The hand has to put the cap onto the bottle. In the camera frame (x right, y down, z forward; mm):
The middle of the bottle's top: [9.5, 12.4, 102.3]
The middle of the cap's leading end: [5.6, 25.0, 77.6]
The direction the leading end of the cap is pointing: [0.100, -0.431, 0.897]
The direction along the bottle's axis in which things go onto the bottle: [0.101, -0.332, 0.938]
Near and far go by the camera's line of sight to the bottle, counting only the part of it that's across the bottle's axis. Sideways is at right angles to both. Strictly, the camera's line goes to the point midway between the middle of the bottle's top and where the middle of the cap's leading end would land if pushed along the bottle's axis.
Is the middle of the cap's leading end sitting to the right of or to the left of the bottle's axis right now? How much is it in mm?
Left, 1.1 mm
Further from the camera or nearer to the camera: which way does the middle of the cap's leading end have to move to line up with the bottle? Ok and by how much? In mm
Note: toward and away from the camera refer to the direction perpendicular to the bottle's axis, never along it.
Nearer, 3.7 mm
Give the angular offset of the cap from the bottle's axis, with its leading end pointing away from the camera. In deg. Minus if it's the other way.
-6.2
